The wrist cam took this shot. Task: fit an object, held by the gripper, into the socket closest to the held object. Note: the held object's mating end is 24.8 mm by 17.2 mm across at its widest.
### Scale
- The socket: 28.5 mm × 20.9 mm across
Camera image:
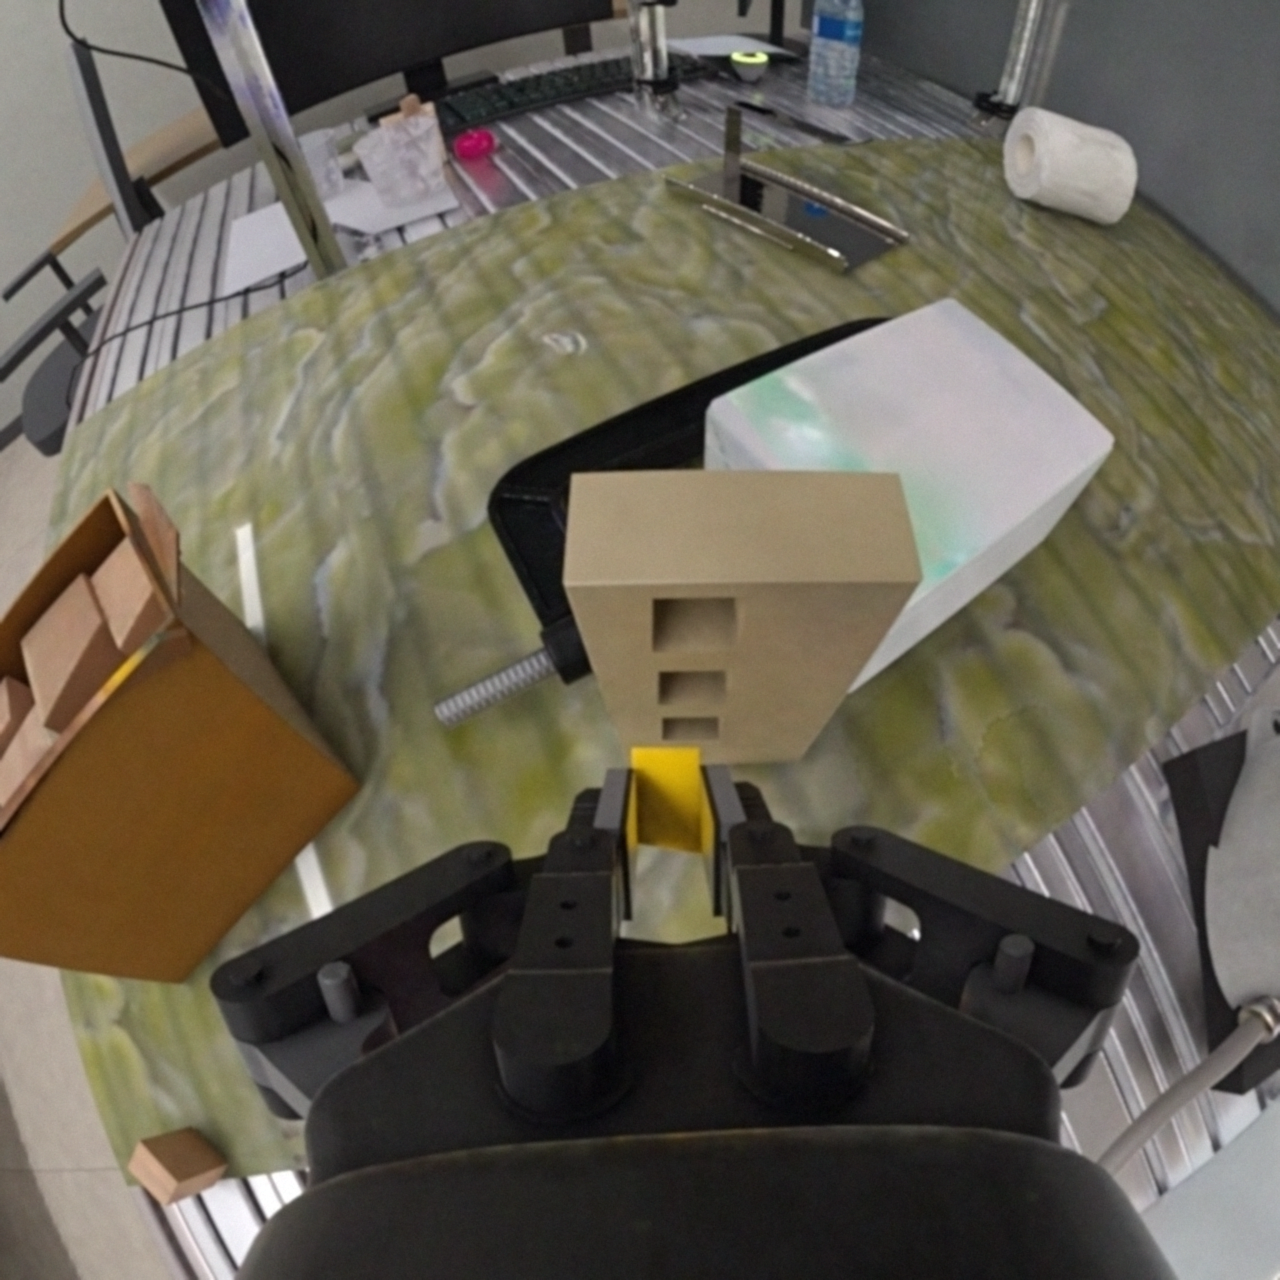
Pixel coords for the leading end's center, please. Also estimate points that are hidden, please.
[666, 753]
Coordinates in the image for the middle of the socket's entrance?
[693, 689]
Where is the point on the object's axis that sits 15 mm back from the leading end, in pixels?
[666, 809]
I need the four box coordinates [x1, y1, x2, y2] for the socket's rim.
[654, 670, 733, 705]
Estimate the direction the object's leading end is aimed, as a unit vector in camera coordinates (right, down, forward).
[0.01, -0.95, 0.30]
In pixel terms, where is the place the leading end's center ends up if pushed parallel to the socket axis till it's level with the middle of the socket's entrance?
[666, 682]
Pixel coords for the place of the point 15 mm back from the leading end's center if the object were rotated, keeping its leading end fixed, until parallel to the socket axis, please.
[666, 809]
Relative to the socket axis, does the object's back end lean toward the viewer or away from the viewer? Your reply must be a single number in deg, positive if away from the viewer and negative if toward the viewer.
+6
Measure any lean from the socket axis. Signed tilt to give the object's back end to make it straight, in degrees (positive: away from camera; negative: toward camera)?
-6°
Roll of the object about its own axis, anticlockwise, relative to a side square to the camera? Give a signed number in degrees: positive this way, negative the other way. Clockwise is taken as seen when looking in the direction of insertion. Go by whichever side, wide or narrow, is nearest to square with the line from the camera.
+1
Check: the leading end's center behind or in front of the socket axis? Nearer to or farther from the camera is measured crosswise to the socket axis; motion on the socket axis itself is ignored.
In front
